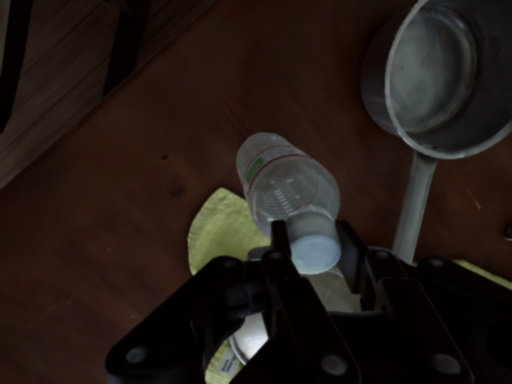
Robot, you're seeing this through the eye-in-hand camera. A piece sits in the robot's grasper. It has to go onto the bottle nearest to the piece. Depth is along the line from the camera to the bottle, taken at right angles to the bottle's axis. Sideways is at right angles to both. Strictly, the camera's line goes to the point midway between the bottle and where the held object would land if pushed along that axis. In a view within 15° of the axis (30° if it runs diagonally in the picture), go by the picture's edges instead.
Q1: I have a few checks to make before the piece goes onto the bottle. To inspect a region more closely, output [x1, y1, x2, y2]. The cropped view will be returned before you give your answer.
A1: [260, 170, 380, 290]
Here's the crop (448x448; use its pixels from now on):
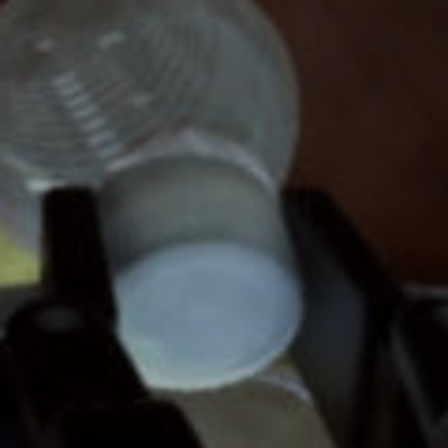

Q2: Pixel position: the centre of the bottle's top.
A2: [210, 230]

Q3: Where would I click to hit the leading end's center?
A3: [177, 235]

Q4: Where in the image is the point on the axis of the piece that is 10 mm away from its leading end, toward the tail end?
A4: [188, 283]

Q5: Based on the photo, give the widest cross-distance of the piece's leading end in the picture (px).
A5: 209 px

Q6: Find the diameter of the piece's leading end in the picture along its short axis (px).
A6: 154 px

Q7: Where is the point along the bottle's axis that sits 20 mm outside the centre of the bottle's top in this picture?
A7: [256, 294]

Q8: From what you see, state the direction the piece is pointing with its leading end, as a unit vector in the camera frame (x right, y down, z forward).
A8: [-0.02, -0.56, 0.83]

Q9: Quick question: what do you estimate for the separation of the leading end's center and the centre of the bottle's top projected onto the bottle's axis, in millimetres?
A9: 8.2 mm

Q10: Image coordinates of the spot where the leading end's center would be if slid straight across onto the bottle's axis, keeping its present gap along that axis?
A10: [227, 255]

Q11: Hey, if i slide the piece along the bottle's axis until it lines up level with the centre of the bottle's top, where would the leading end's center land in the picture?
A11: [161, 211]

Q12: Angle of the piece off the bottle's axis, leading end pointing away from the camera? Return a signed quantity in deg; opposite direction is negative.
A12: -9

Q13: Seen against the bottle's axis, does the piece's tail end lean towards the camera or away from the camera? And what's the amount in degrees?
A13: Away, 9°

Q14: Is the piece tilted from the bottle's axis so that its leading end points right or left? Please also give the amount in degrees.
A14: Right, 14°

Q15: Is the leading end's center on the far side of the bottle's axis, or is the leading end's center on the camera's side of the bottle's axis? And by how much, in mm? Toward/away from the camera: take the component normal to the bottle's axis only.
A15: Camera's side, 7.5 mm

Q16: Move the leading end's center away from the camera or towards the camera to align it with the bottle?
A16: Away
